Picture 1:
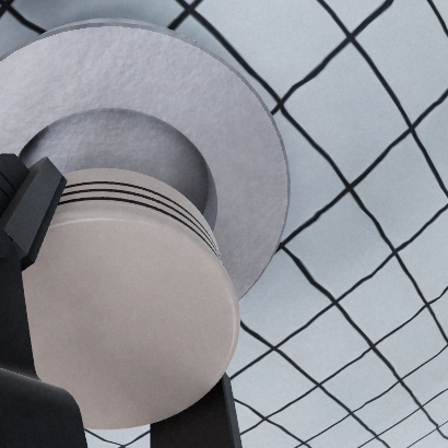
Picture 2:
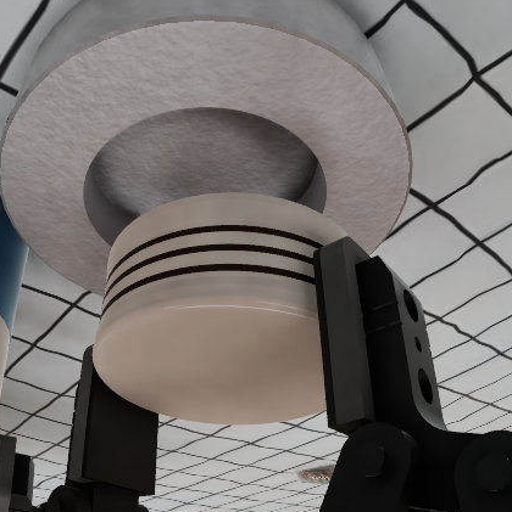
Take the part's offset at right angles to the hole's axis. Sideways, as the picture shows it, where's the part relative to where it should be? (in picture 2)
Too far right
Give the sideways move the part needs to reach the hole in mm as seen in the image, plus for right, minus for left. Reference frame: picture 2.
-7 mm
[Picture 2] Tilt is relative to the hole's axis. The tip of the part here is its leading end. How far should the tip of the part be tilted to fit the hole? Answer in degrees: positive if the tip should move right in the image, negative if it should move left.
-4°
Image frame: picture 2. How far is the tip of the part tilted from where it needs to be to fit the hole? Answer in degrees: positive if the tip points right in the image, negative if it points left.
+4°
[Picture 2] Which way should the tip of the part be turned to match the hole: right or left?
Left
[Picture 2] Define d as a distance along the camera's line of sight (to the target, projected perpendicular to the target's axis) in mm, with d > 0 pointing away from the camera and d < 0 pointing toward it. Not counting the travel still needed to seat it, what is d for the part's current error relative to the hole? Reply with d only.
1
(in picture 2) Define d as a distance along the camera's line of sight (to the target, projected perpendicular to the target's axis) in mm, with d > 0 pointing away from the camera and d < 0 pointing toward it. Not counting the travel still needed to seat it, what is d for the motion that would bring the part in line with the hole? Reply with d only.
-1
